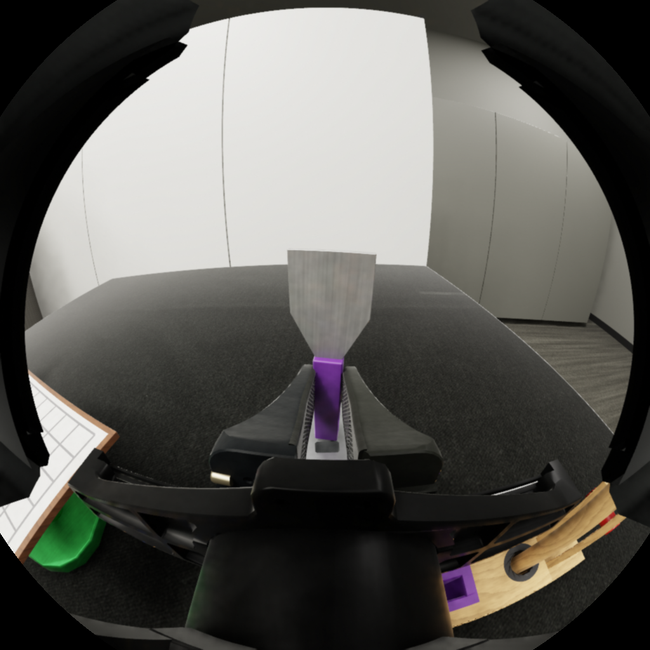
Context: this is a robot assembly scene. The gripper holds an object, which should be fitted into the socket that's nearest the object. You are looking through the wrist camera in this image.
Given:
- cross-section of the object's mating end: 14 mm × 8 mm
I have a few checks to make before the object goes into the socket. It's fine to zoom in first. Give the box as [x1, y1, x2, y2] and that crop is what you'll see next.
[260, 370, 370, 480]
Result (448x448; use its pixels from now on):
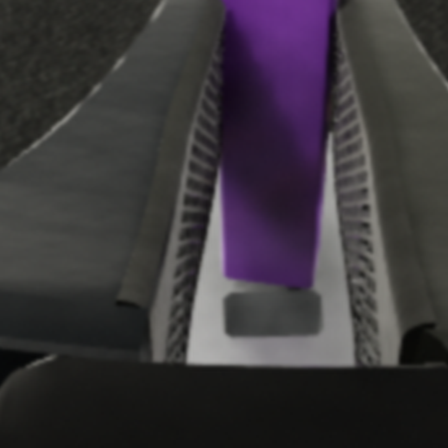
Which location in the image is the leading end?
[270, 266]
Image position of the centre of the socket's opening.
[273, 313]
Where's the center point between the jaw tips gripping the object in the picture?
[276, 29]
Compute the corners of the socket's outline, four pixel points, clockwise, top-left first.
[223, 292], [320, 290], [324, 335], [223, 337]
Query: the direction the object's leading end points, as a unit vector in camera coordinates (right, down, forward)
[-0.01, 0.86, 0.51]
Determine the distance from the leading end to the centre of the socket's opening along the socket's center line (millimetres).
2.1 mm
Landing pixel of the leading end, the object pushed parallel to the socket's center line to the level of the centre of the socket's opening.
[270, 274]
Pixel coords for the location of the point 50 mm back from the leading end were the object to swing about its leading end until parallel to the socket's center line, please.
[269, 7]
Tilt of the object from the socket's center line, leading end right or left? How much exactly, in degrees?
Left, 1 deg
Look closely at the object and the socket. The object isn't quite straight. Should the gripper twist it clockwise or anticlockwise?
anticlockwise
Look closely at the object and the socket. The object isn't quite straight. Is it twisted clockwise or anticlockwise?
clockwise
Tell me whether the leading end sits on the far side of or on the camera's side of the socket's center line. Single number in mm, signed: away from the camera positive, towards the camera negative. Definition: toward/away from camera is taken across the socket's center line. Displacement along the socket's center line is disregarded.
+7.6
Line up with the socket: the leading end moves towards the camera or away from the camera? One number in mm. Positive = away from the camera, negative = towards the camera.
-7.6
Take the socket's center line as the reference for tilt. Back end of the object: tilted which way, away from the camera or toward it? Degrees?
Toward the camera, 4°
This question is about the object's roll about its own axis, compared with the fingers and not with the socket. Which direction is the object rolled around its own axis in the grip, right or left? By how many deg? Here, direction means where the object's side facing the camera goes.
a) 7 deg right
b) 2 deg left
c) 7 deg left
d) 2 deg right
c
